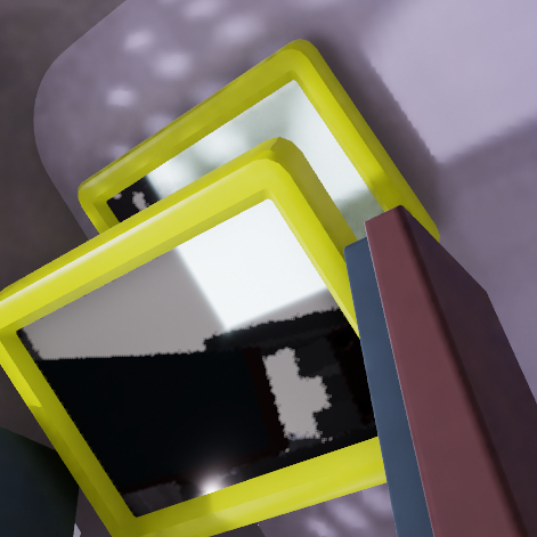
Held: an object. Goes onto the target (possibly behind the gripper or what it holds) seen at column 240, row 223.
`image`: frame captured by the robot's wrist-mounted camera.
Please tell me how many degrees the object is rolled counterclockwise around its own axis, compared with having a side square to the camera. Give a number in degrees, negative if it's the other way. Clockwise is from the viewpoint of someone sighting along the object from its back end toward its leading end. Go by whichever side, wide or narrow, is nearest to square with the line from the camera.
-29
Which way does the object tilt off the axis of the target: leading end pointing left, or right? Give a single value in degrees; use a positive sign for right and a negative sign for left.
0
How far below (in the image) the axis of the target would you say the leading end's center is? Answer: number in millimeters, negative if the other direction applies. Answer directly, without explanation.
+5.4
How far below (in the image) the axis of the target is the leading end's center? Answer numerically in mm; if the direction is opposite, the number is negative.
+5.4
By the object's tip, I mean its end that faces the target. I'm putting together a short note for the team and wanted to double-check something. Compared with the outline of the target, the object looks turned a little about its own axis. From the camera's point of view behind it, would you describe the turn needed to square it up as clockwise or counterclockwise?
Counterclockwise
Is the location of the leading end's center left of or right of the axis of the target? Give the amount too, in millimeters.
4.6 mm right
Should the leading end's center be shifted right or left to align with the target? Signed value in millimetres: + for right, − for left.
-4.6
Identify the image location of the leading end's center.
[210, 348]
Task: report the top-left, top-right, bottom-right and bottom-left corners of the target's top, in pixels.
[67, 193], [296, 38], [446, 259], [193, 379]
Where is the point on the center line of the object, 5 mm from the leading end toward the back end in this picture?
[197, 370]
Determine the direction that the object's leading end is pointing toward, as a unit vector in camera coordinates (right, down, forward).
[0.32, -0.22, 0.92]
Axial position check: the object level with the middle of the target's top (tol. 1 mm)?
No
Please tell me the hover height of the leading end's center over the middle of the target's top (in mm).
28.0
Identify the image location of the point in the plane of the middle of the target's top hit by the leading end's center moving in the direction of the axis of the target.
[265, 256]
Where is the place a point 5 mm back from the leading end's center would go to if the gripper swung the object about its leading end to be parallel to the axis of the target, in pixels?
[197, 370]
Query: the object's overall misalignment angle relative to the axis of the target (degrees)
0
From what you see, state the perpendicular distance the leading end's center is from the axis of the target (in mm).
7.1
